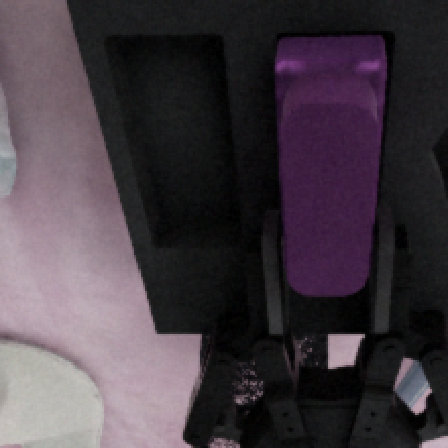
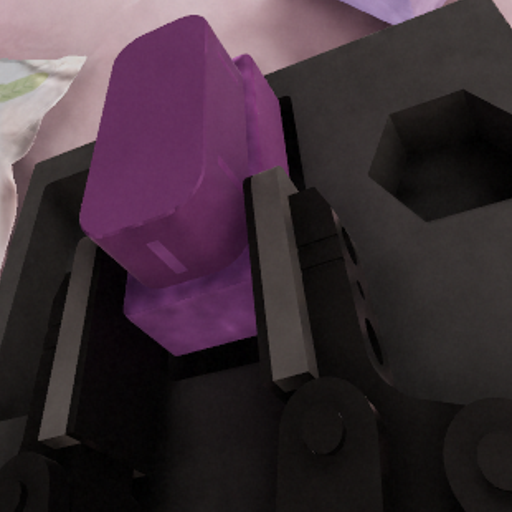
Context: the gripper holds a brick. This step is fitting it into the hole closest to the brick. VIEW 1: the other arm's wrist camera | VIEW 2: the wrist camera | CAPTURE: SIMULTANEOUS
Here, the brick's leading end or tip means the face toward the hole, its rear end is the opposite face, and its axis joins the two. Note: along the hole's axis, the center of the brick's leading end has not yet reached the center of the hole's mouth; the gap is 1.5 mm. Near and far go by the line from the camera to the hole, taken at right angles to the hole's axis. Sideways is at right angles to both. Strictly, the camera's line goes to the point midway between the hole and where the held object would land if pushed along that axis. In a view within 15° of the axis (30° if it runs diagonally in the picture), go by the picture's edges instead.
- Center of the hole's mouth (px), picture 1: (330, 154)
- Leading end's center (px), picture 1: (329, 152)
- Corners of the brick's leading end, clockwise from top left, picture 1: (277, 37), (384, 34), (369, 241), (287, 242)
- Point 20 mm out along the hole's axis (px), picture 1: (331, 187)
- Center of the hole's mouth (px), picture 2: (238, 215)
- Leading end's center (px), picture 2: (233, 207)
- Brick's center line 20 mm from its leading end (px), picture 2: (191, 156)
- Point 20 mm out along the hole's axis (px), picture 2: (198, 166)
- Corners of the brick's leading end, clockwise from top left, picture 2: (183, 134), (278, 97), (310, 321), (171, 358)
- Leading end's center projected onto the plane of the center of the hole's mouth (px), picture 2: (235, 211)
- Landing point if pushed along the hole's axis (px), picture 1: (329, 150)
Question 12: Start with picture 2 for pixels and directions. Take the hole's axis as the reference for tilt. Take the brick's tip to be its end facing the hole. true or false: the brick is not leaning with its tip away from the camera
true
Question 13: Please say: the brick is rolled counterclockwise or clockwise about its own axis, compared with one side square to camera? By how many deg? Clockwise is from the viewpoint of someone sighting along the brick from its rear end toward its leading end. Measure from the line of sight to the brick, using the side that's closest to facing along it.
29° clockwise
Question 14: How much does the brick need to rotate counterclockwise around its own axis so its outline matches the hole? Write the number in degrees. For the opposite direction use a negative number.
-1
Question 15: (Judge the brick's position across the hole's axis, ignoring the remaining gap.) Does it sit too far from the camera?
Yes.
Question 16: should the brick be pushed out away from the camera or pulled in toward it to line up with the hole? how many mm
pulled in toward the camera, 1.6 mm
